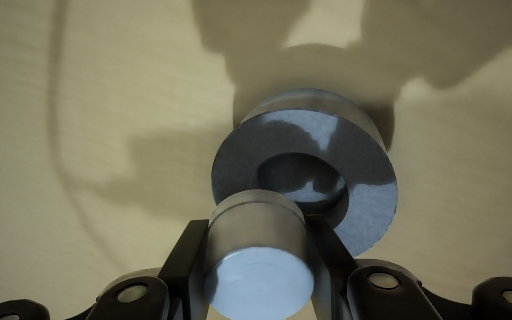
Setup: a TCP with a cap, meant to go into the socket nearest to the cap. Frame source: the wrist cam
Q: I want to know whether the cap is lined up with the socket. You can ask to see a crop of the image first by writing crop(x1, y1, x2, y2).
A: crop(160, 60, 400, 300)
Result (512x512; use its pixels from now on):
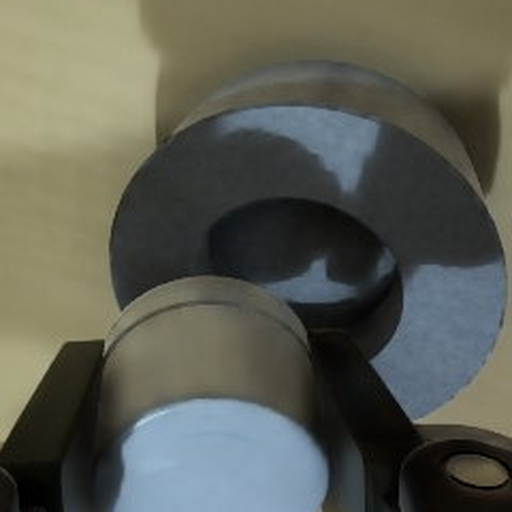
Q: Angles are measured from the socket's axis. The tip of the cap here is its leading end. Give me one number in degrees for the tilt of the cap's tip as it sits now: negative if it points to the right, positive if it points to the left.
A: +15°
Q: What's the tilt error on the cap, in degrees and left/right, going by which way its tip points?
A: 15° left
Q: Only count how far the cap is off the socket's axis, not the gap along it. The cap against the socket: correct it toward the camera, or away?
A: toward the camera
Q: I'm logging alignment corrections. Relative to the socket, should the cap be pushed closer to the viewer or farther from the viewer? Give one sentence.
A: It should be pushed closer to the viewer.
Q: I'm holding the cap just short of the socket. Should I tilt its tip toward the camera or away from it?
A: Toward the camera.
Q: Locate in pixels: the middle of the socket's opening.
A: (290, 295)
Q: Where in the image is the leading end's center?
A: (206, 363)
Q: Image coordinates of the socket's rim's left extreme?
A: (189, 262)
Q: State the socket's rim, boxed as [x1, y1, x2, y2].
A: [188, 197, 403, 379]
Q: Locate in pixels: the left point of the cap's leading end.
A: (103, 346)
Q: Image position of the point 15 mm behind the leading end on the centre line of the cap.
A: (209, 437)
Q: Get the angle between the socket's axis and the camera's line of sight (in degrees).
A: 34
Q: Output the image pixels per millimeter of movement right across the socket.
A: 6.0
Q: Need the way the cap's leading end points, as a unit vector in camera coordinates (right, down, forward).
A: [-0.02, -0.43, 0.90]
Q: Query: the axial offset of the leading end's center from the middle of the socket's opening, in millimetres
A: 13.2
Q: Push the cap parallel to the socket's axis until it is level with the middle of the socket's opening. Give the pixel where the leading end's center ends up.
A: (225, 315)
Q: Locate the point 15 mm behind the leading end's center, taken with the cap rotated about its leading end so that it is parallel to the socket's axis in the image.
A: (179, 435)
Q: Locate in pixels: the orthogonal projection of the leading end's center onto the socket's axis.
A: (279, 344)
